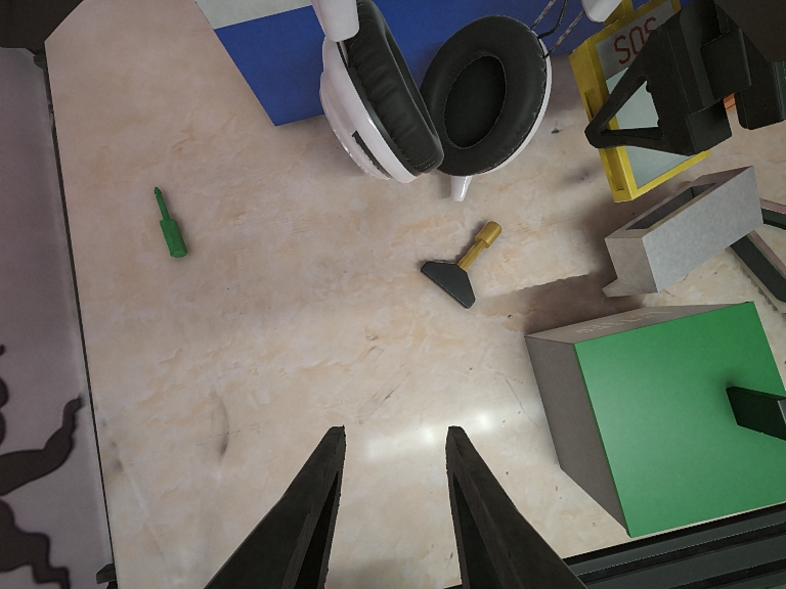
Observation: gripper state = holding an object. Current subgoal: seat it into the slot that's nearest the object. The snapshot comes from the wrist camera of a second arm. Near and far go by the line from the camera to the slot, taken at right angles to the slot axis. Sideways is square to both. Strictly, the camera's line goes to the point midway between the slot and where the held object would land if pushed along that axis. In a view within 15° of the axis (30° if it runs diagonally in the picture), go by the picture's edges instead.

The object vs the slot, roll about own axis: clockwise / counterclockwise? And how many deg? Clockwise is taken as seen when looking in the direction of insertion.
4° clockwise
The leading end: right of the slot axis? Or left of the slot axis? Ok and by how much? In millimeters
1.1 mm left
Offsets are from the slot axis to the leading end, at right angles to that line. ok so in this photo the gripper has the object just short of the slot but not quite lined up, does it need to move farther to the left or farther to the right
farther to the right
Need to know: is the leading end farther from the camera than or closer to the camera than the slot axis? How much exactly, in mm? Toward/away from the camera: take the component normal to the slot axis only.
Unclear from this view: probably between 3.0 mm farther and 14.0 mm farther. A closer look or another angle would help.
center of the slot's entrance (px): (670, 206)
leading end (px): (660, 179)
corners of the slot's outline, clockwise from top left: (624, 229), (691, 186), (719, 182), (647, 228)
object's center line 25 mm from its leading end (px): (653, 150)
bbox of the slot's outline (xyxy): [624, 182, 719, 229]
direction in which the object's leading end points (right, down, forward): [0.50, 0.83, 0.24]
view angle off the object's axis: 75°
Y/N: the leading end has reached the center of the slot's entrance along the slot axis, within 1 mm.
no
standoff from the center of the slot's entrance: 23.3 mm
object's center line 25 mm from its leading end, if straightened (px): (653, 150)
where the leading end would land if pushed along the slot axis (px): (667, 205)
